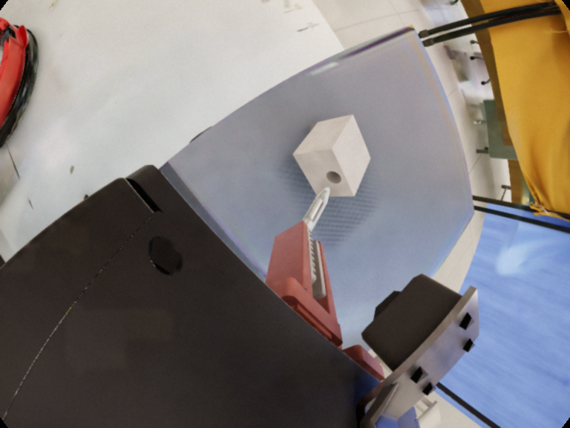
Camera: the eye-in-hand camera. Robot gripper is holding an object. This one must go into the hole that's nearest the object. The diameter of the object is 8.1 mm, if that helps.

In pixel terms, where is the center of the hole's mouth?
(333, 177)
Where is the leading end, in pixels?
(328, 187)
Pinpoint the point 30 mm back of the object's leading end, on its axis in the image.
(311, 217)
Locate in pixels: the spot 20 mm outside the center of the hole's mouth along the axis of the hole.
(322, 197)
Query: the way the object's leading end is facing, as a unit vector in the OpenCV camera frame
[0.46, -0.67, 0.58]
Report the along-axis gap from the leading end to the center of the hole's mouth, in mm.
6 mm
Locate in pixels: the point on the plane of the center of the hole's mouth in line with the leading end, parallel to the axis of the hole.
(331, 182)
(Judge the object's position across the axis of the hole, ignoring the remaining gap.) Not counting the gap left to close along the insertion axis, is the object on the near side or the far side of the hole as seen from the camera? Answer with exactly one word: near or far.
far
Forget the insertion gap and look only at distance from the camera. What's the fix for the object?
Move it toward the camera.
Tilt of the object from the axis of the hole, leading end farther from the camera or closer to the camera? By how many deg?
Farther, 6°
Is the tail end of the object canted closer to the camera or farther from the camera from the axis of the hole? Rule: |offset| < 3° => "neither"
Closer
